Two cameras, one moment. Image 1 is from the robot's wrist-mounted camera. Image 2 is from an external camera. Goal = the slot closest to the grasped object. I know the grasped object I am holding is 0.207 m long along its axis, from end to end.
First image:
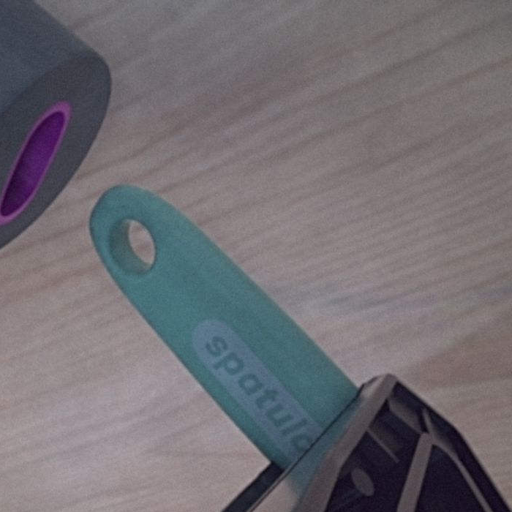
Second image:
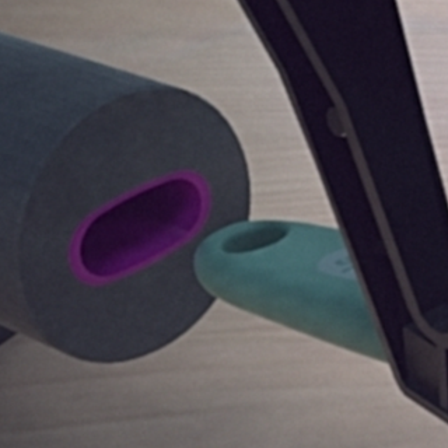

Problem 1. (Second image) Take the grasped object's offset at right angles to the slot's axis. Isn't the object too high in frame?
Yes
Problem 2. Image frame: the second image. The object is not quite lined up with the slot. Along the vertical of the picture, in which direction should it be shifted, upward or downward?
Downward
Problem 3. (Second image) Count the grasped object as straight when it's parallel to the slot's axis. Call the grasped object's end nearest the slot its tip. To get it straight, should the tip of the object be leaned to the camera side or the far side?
Lean it 7.9° to the camera side.
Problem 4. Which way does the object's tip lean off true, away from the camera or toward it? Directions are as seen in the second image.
Away
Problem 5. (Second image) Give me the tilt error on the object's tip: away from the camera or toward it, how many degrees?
Away from the camera, 7.9°
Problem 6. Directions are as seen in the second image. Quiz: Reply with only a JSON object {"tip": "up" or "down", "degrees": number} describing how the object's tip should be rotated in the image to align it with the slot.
{"tip": "up", "degrees": 3.1}
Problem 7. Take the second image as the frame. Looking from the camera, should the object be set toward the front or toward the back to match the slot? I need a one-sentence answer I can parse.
It should be set toward the front.
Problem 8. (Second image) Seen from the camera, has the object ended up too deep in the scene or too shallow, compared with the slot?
Too deep
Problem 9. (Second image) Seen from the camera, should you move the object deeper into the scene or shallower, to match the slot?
Shallower
